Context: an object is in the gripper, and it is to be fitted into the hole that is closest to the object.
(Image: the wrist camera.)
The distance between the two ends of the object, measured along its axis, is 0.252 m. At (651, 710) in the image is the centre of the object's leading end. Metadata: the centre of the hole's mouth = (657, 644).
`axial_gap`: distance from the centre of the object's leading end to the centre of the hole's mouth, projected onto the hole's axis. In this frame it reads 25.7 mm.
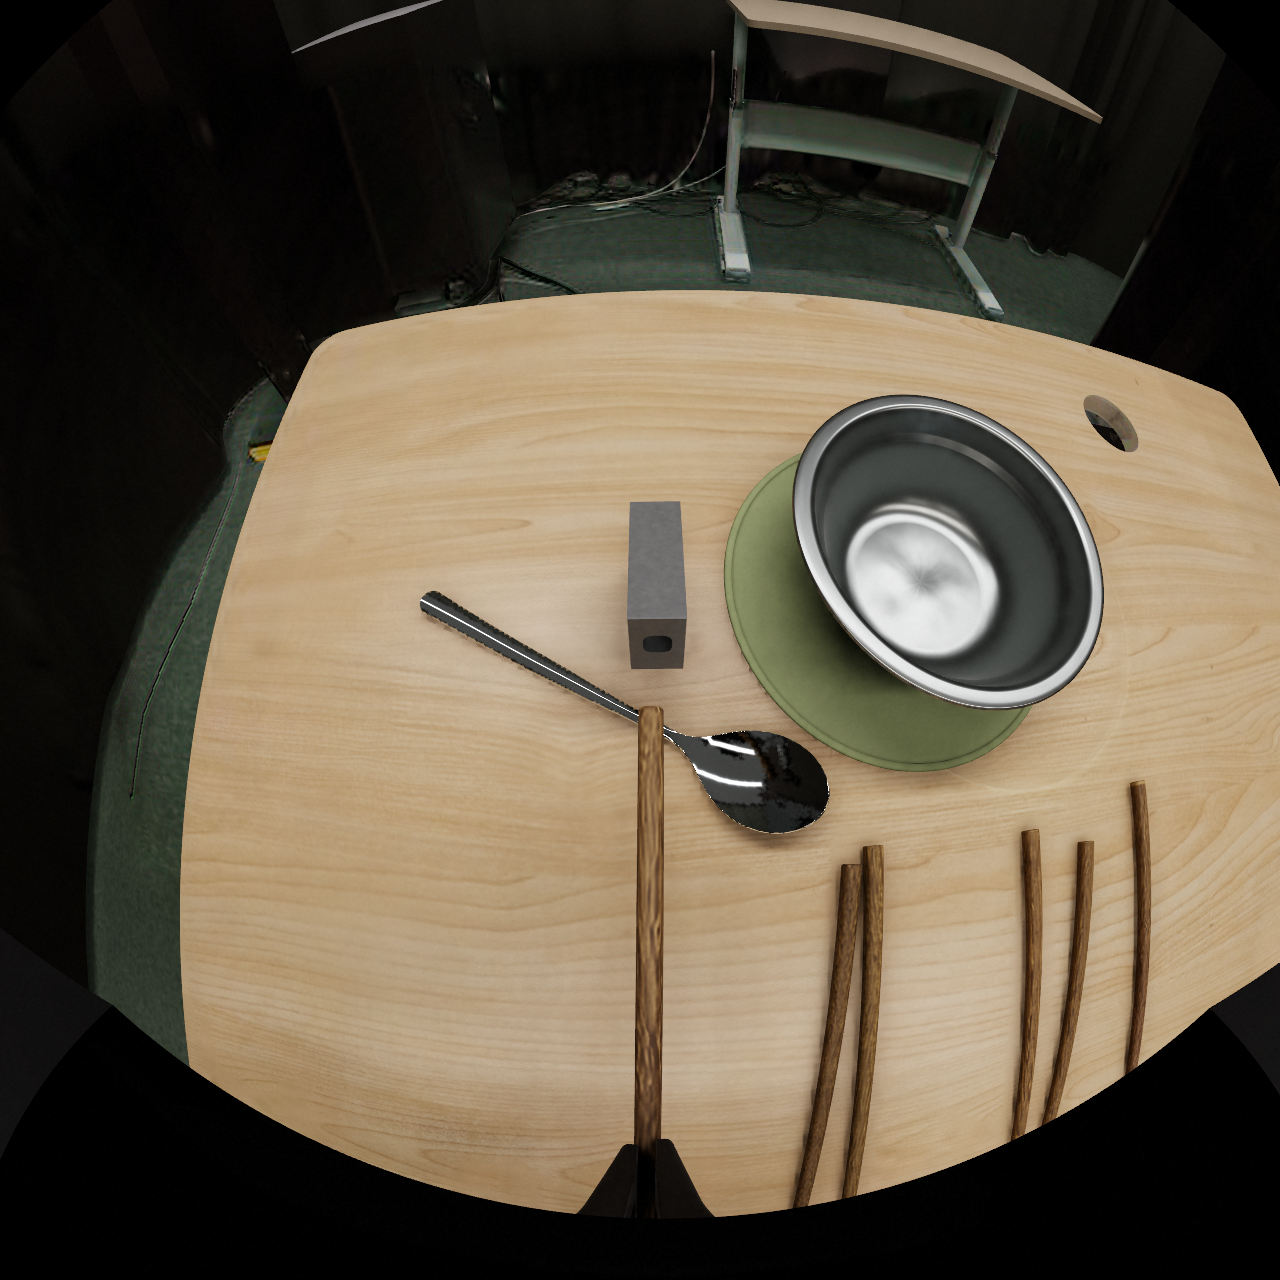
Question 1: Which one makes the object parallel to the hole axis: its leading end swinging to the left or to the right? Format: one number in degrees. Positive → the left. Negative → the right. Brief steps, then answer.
Leading end at (651, 710)
50 mm back along its center line: (650, 882)
If it were straight, that would be at (651, 882)
The difference has a component of 1.4 px to the left
At about 3.93 px/mm, that's 1.4 / 3.93 = 0.4 mm
Its back end leans asin(0.4 / 50) = 0° that way
Answer: 0
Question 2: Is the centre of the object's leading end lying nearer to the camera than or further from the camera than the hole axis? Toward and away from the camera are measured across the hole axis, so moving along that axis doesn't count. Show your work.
Leading end at (651, 710), hole at (657, 644)
Gap along the axis ≈ 25.7 mm
Pushed straight in, it lands at (650, 637)
Its miss has a component of 7.0 px nearer to the camera
Scale that way ≈ 1.78 px/mm
Offset = 7.0 / 1.78 = 3.9 mm
Answer: Nearer
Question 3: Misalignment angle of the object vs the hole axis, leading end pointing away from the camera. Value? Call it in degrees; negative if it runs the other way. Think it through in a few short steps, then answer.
Leading end at (651, 710)
50 mm back along its center line: (650, 882)
If it were straight, that would be at (651, 882)
The difference has a component of 0.2 px nearer to the camera
At about 0.66 px/mm, that's 0.2 / 0.66 = 0.3 mm
Its back end leans asin(0.3 / 50) = 0° that way
Answer: 0
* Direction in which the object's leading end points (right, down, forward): [0.01, -0.82, 0.57]
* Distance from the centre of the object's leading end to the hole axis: 4.5 mm
